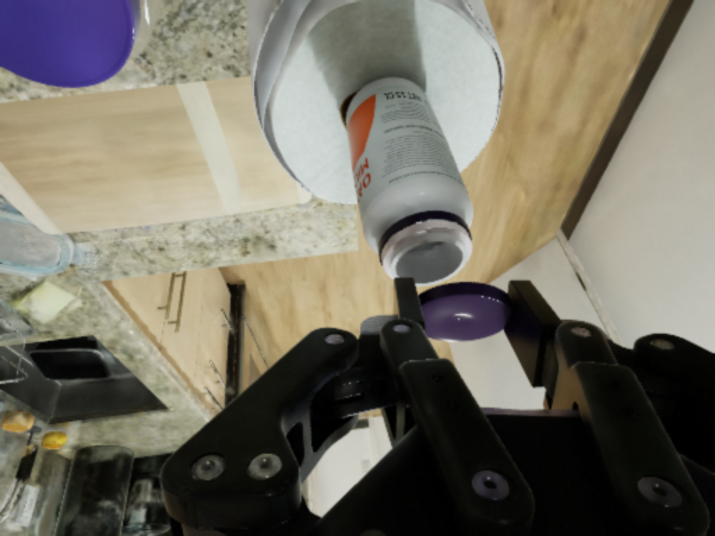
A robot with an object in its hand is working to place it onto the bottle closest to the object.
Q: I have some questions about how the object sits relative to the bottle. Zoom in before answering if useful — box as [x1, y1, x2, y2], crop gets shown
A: [340, 160, 520, 340]
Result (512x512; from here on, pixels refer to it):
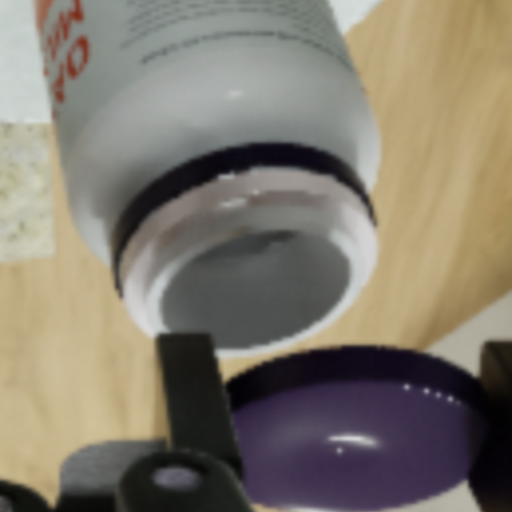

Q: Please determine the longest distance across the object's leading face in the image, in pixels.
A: 294

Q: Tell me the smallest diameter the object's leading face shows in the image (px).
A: 141

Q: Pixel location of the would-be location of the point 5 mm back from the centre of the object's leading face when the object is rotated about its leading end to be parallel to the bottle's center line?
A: (351, 453)

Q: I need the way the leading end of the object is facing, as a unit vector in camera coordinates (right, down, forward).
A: [0.04, -0.82, 0.56]

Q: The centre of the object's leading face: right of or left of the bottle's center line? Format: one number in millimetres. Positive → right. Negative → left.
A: 6.3

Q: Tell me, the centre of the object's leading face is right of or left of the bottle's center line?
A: Right

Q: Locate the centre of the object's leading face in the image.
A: (341, 421)

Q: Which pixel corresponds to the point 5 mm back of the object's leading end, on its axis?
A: (344, 455)

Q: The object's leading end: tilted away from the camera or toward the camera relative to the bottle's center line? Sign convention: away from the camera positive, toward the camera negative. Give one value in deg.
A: 0

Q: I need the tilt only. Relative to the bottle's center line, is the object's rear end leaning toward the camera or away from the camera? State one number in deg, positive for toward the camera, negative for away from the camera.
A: 0

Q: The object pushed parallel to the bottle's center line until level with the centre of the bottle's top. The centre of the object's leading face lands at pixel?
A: (299, 285)

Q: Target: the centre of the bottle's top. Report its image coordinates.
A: (255, 295)
